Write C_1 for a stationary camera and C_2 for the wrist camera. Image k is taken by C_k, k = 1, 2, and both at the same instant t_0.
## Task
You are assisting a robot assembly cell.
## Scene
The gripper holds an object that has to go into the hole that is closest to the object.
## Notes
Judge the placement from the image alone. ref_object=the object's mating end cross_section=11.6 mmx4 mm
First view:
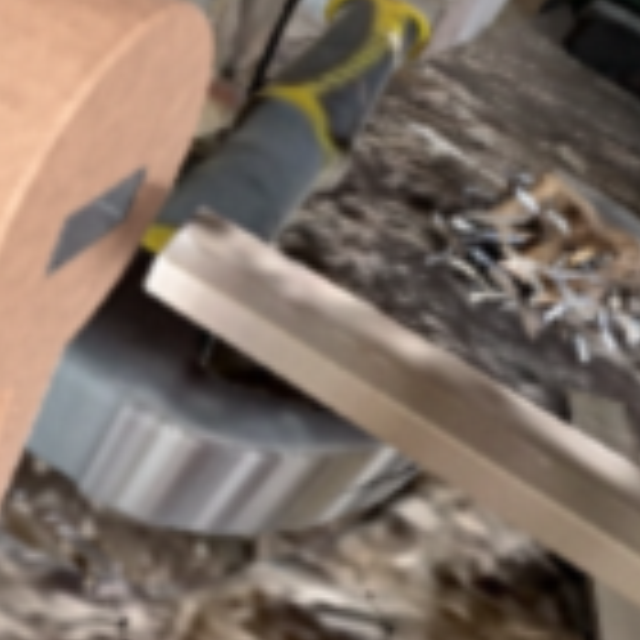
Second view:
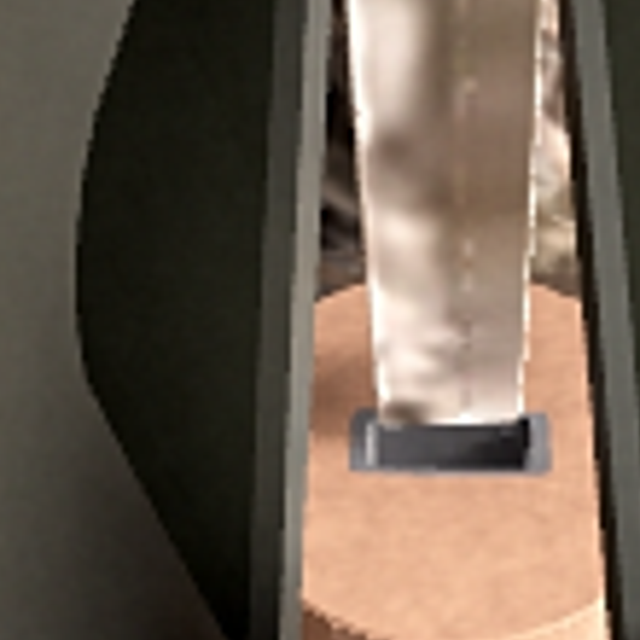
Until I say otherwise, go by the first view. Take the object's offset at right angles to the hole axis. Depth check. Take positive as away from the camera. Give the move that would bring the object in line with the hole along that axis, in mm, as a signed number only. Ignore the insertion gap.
+0.8
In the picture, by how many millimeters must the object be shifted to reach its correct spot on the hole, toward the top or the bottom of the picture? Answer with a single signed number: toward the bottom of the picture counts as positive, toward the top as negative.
+1.5 mm
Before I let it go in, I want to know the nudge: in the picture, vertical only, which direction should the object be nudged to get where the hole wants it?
Down
